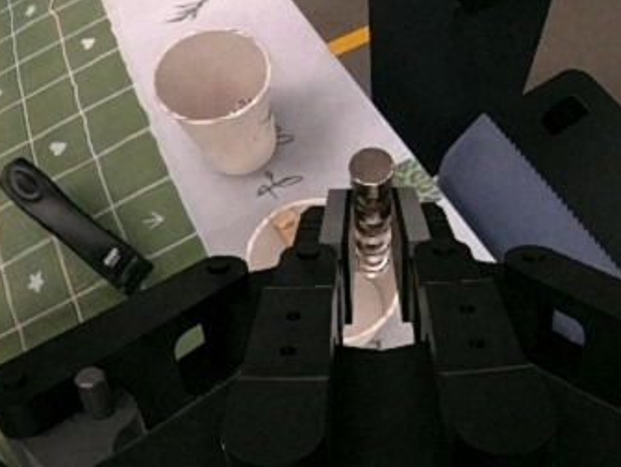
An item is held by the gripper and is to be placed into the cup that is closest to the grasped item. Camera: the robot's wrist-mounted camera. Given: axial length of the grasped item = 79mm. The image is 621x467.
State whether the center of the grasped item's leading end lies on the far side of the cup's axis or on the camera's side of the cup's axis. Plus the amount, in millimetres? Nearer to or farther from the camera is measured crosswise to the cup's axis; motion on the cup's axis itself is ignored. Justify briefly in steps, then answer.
Leading end at (372, 271), cup at (321, 269)
Gap along the axis ≈ 51.1 mm
Pushed straight in, it lands at (375, 305)
Its miss has a component of 47.2 px towards the camera
Scale that way ≈ 2.03 px/mm
Offset = 47.2 / 2.03 = 23.3 mm
Answer: 23.3 mm to the camera's side
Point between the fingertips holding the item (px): (372, 229)
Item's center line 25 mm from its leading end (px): (372, 246)
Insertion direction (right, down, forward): [0.00, 0.57, 0.82]
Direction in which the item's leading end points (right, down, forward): [-0.02, 0.59, 0.81]
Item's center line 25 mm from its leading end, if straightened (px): (371, 248)
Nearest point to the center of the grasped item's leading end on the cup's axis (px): (307, 227)
